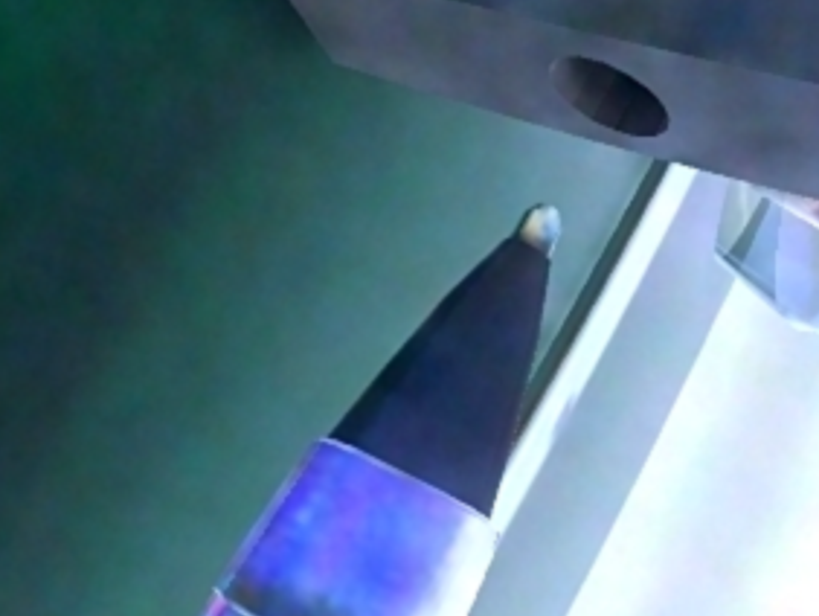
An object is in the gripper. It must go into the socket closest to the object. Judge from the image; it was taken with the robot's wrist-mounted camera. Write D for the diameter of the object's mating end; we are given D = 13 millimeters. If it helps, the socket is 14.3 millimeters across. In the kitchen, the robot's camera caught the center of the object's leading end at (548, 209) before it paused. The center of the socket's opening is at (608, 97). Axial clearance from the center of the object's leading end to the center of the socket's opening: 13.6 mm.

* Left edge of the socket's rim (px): (549, 65)
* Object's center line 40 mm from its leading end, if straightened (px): (361, 542)
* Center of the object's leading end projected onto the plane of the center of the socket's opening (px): (604, 107)
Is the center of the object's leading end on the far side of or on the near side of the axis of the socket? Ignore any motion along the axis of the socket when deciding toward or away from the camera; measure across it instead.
Far side
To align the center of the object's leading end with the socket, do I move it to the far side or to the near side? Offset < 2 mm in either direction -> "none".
Near side
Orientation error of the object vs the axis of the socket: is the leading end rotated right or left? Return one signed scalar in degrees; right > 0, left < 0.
-2
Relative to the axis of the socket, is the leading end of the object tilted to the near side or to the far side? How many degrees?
Far side, 2 degrees
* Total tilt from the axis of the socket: 2 degrees
